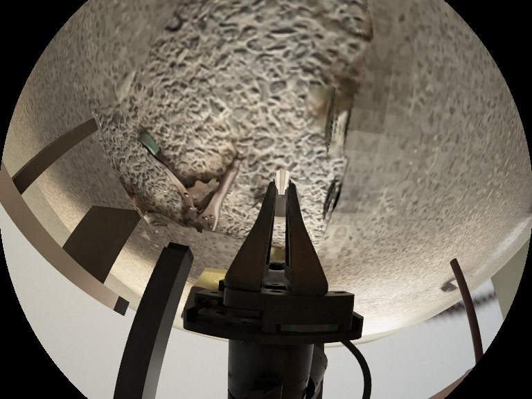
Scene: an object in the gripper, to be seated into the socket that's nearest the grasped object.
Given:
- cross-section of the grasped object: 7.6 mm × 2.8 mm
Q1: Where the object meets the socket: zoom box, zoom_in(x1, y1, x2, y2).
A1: zoom_in(230, 140, 330, 240)
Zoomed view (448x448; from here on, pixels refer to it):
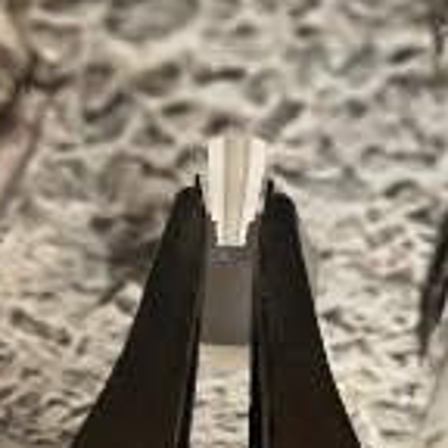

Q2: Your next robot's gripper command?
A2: Swing the object's tail end 13 deg to the left and 6 deg toward the top of the picture, pivoting on its leading end. Turn it 2 deg clockwise, as seen from its tail end. Shift the object 2.2 mm to the left and 1.8 mm toward the top of the picture. Then guide it straight in.

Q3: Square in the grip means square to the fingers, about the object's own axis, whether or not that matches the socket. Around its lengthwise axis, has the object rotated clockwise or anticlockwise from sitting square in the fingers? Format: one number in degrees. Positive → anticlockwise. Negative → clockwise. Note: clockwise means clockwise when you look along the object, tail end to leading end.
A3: 1

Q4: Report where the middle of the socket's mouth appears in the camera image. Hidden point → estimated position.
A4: (232, 247)

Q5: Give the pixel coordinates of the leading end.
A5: (230, 238)

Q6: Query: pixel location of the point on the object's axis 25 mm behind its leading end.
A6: (232, 213)

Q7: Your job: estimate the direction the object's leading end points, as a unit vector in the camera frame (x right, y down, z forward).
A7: [0.07, 0.15, 0.99]

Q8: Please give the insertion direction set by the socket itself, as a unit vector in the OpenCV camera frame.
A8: [0.29, 0.24, 0.93]

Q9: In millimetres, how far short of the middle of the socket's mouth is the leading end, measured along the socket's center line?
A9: 12.4 mm

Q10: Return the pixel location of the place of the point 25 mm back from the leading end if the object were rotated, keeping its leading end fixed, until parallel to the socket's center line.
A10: (201, 200)

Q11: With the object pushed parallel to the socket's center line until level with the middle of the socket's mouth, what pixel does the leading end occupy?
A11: (242, 254)
